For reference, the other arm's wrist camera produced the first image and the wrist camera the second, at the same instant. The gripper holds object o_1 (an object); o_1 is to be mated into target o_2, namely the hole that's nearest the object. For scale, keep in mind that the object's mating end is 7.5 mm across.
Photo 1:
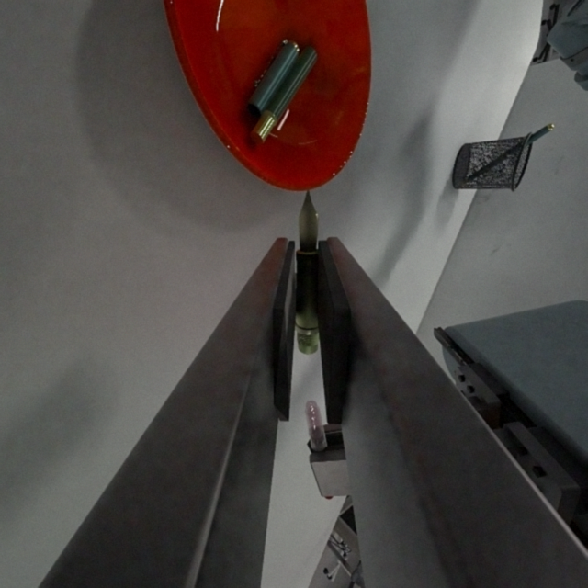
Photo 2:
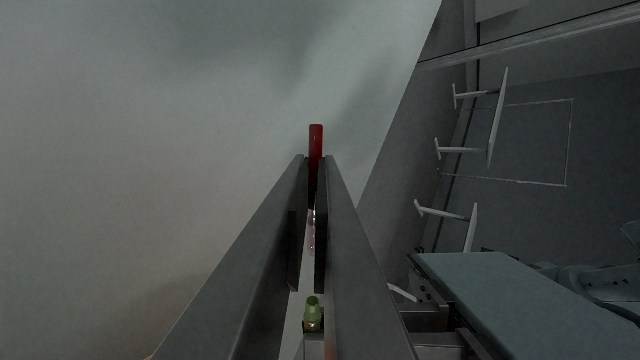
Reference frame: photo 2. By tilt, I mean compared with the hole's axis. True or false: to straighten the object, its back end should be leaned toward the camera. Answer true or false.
false

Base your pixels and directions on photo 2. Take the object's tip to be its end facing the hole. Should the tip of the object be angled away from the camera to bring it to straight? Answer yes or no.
no

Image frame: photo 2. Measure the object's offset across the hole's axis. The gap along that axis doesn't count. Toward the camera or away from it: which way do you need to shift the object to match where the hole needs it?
Away

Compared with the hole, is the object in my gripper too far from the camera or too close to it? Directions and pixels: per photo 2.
It's too close to the camera.
